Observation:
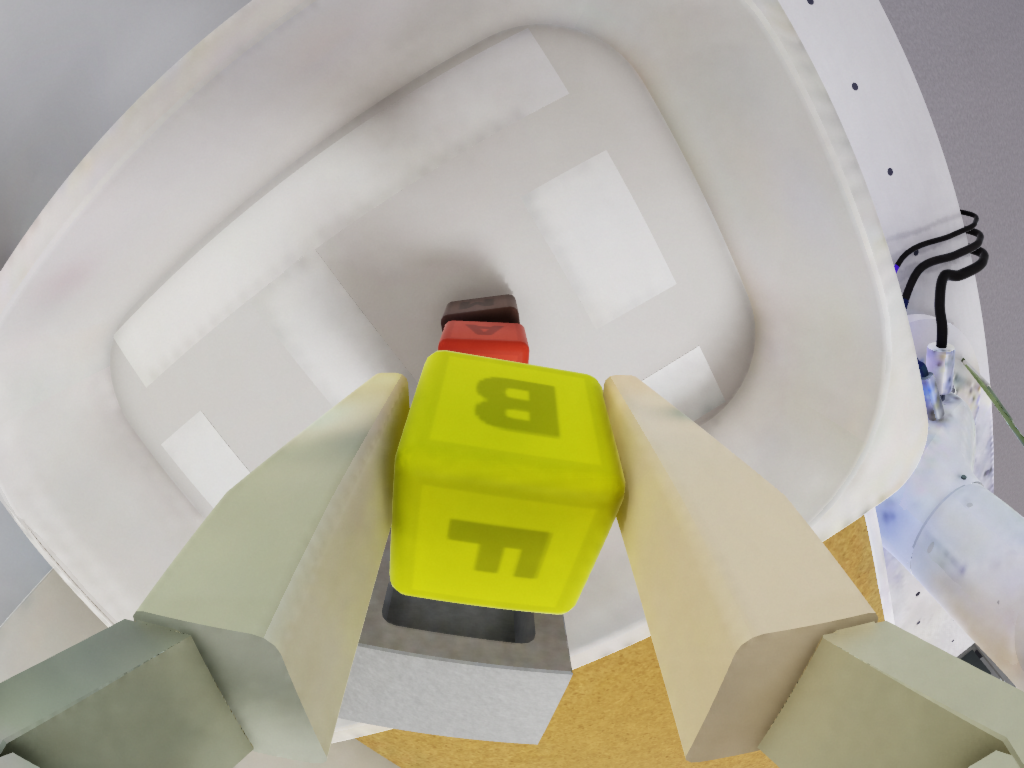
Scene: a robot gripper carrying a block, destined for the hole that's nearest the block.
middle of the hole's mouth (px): (462, 583)
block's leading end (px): (485, 544)
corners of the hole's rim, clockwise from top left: (401, 529), (527, 550), (536, 645), (379, 622)
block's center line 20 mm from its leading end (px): (502, 471)
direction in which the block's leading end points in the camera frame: [-0.18, 0.84, 0.51]
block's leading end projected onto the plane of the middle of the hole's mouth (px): (463, 633)
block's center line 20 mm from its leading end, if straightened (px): (505, 460)

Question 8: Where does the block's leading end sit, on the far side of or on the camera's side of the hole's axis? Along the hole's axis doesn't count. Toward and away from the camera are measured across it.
camera's side

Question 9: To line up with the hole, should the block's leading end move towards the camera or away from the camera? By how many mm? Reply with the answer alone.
away, 17 mm

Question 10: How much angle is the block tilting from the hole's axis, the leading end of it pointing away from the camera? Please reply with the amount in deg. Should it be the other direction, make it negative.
10.6

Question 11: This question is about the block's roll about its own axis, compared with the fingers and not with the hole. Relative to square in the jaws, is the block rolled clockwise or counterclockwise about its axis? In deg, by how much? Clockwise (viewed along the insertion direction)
clockwise, 1.4°

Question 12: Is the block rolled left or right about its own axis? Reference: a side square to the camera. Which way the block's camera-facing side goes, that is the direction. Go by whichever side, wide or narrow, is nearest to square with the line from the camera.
right
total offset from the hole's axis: 18 mm
